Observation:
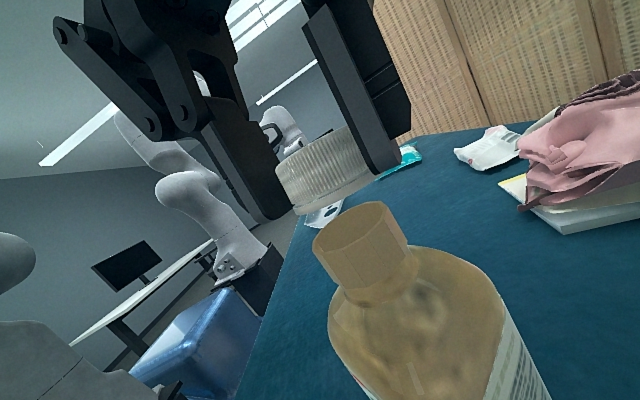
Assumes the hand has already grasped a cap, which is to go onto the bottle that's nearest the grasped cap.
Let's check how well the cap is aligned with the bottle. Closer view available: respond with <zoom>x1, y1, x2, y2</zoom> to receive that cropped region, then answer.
<zoom>260, 140, 460, 340</zoom>
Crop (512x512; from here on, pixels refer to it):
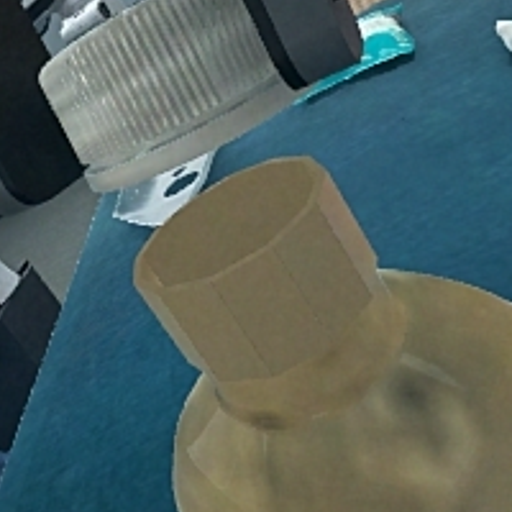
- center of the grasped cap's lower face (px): (205, 130)
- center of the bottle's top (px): (223, 218)
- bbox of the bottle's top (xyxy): [132, 155, 325, 294]
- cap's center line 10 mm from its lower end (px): (174, 70)
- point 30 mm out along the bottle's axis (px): (110, 42)
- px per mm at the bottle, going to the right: 6.8
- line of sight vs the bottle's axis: 68°

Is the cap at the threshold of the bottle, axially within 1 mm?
no
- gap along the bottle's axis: 0.0119 m
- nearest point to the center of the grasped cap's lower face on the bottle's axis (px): (180, 152)

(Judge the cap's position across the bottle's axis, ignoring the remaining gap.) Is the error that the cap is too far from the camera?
Yes

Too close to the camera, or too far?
Too far.

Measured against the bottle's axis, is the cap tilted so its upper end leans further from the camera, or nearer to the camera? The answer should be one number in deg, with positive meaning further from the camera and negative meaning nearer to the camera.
+5

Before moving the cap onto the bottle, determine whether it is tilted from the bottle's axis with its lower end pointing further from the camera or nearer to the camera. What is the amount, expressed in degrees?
5° nearer

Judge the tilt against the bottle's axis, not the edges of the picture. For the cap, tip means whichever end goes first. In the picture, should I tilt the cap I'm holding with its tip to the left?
No

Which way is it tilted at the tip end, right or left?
left
